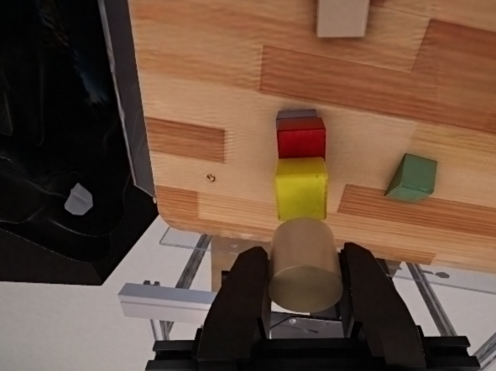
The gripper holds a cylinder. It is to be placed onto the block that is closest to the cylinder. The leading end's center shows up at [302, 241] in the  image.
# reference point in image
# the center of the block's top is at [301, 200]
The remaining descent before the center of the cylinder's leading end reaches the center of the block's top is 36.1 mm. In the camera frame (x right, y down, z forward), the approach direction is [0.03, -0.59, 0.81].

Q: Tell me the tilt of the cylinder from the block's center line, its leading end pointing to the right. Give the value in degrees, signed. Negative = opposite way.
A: -1

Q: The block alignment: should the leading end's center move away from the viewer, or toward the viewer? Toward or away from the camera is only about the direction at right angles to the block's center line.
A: toward

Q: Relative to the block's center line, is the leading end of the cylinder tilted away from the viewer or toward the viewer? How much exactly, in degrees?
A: 4° toward

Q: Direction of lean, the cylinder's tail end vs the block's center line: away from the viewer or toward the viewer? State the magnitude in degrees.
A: 4° away
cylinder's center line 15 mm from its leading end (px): [304, 265]
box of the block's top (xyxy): [273, 174, 327, 222]
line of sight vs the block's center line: 28°
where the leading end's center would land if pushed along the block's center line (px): [302, 203]
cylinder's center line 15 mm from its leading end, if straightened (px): [303, 263]
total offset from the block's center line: 3 mm
